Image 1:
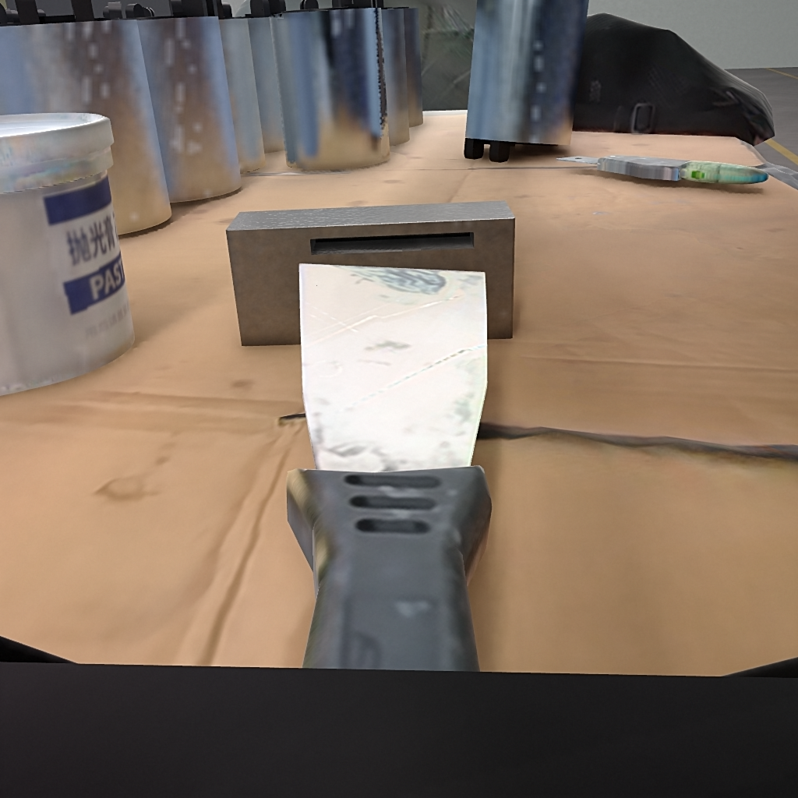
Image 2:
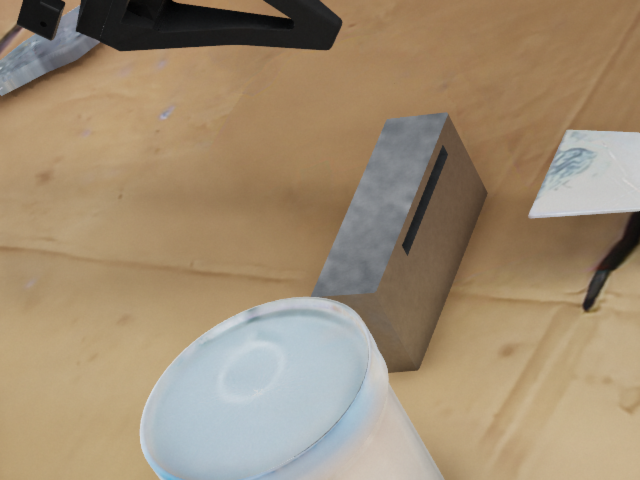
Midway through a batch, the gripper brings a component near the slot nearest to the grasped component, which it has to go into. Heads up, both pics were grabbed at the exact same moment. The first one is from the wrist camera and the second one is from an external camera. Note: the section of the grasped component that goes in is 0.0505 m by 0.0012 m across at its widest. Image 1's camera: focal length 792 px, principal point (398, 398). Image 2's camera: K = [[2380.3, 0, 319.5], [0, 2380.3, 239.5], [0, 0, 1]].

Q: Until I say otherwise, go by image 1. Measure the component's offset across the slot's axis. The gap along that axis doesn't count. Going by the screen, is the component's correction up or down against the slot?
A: The correction is down on the screen.
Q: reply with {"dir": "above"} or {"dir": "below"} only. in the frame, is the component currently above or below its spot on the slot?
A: {"dir": "above"}
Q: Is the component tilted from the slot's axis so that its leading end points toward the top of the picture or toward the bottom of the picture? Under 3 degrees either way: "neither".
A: up
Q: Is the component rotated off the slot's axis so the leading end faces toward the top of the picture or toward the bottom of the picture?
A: up
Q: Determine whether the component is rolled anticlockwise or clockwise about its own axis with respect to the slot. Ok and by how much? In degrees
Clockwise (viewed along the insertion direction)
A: clockwise, 5 degrees
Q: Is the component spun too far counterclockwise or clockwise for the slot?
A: Clockwise
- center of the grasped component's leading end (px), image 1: (392, 269)
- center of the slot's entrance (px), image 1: (392, 243)
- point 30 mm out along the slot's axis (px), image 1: (391, 269)
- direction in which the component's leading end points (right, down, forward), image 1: [0.00, -0.54, 0.84]
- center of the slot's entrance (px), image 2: (425, 199)
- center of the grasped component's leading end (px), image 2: (547, 173)
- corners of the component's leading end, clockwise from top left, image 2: (565, 129), (566, 131), (528, 218), (527, 215)
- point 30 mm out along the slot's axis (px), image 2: (497, 192)
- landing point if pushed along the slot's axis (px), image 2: (418, 185)
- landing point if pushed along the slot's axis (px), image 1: (392, 223)
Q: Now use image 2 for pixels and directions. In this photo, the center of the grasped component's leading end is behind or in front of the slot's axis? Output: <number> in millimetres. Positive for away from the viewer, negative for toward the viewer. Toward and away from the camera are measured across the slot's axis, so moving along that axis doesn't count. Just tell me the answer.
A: -4.2
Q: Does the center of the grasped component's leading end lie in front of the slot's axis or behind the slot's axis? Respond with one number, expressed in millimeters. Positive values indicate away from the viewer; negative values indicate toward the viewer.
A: -4.2
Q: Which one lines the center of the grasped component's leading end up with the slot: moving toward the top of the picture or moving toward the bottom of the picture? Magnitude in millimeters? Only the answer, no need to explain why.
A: down, 5.4 mm
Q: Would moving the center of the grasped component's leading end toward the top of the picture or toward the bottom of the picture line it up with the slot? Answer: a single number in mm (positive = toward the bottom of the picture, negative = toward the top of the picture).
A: 5.4
